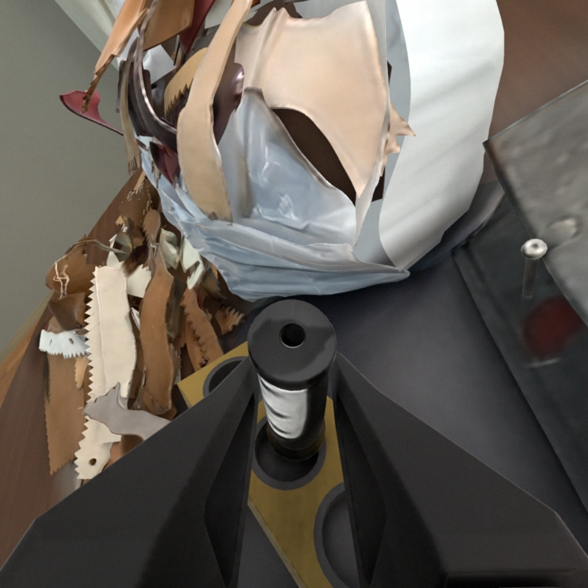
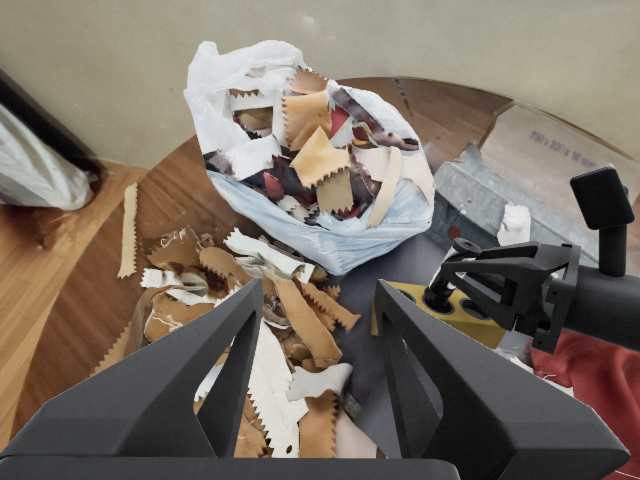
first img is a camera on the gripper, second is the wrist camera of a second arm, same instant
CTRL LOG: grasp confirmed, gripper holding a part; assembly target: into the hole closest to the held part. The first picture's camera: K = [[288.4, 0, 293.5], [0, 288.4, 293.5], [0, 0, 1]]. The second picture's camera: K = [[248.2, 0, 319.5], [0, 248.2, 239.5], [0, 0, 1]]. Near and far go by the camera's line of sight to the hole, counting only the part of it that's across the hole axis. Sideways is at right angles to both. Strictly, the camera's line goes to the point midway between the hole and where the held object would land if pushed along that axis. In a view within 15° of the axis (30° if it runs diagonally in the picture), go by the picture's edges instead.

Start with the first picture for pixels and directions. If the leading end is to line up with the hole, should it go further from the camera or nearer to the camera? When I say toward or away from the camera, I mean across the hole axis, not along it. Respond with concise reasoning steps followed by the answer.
The first picture: leading end at (296, 429), hole at (287, 444)
The second picture: leading end at (434, 297), hole at (437, 303)
Let g be the gap along the axis, d the offset away from the first picture's camera, and s the offset to the right in the first picture
s ≈ 4.7 mm
In the first picture it looks 6.2 mm out along the axis: 0.39 g + 0.92 d - 0.03 s = 6.2
In the second picture it looks 4.9 mm out along the axis: 0.83 g + 0.08 d + 0.56 s = 4.9
Solving: g = 2.2 mm, d = 6.0 mm
Answer: Nearer
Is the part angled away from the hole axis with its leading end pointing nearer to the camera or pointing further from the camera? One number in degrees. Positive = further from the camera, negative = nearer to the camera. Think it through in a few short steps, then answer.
If it were straight, the part would be seen about 25° from end-on
It's seen about 17° from end-on
Its tail end leans 25 - 17 = 8° nearer to the camera, so its leading end points further from the camera
Answer: 8
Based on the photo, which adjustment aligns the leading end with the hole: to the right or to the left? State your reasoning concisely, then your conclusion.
Leading end at (296, 429), hole at (287, 444)
Gap along the axis ≈ 2.2 mm
Pushed straight in, it lands at (296, 431)
Its miss has a component of 9.5 px to the right
Scale that way ≈ 2.03 px/mm
Offset = 9.5 / 2.03 = 4.7 mm
Answer: Left
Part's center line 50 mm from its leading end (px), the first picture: (294, 384)
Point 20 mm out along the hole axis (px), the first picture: (285, 424)
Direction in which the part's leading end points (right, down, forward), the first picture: [0.02, 0.67, 0.74]
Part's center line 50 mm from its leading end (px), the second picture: (454, 267)
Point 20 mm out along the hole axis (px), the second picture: (443, 290)
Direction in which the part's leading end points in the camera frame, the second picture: [-0.19, 0.82, 0.54]
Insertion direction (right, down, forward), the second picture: [-0.09, 0.88, 0.46]
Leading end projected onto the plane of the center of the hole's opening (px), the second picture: (434, 299)
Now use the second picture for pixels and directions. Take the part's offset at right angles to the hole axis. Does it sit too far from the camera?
Yes.
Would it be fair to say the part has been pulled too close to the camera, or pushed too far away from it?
pushed
